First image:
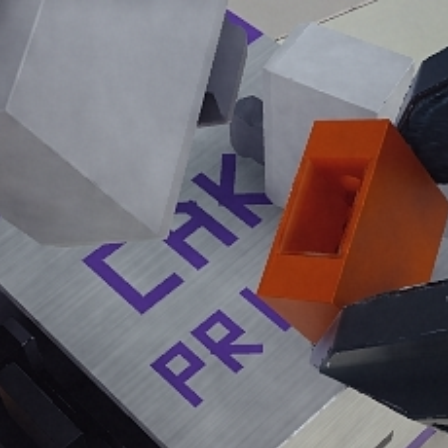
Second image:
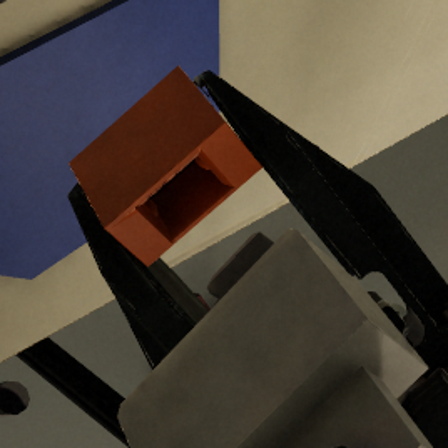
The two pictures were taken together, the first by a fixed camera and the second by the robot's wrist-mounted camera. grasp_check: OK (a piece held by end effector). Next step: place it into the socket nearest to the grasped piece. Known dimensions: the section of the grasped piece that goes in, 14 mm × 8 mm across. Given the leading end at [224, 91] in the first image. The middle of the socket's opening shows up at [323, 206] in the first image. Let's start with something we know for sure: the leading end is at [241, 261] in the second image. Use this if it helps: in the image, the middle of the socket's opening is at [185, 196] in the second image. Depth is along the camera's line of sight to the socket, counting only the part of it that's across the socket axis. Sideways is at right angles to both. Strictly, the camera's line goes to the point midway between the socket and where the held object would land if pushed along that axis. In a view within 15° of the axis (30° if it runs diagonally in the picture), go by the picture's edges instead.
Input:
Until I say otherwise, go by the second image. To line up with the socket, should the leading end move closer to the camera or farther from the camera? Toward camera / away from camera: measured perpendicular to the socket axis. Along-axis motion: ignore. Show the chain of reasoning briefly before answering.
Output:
The second image: leading end at [241, 261], socket at [185, 196]
The first image: leading end at [224, 91], socket at [323, 206]
Let g be the gap along the axis, d the offset away from the second image's camera, and s the offset to the right in the second image
s ≈ 2.0 mm
In the second image it looks 14.6 mm out along the axis: 0.55 g + 0.83 d - 0.01 s = 14.6
In the first image it looks 20.7 mm out along the axis: 0.66 g - 0.67 d + 0.34 s = 20.7
Solving: g = 28.8 mm, d = -1.5 mm
So: Farther
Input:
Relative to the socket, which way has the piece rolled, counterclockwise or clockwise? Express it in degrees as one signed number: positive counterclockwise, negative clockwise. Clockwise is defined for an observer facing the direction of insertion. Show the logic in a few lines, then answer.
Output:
Across its leading end, its midline runs from [217, 286] to [264, 236]
Matched to the socket, that would run from [215, 284] to [267, 239]
So it's rolled about 7° counterclockwise
So: 7
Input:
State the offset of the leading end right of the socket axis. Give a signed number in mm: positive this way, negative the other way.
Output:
2.0
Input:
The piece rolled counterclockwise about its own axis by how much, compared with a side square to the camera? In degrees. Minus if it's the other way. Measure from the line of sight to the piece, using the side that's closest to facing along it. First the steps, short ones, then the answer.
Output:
Across its leading end, its midline runs from [217, 286] to [264, 236]
Square to the camera, that would run from [212, 281] to [269, 242]
So it's rolled about 15° counterclockwise
So: 15
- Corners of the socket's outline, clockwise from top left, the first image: [310, 160], [366, 160], [337, 254], [281, 250]
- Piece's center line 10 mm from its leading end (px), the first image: [184, 48]
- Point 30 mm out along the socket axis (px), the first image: [222, 101]
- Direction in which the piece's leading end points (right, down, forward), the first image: [0.52, 0.43, 0.74]
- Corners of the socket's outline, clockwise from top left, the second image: [139, 207], [200, 153], [230, 186], [171, 237]
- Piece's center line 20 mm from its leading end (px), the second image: [284, 325]
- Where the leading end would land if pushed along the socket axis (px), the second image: [190, 185]
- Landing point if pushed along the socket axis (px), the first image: [320, 193]
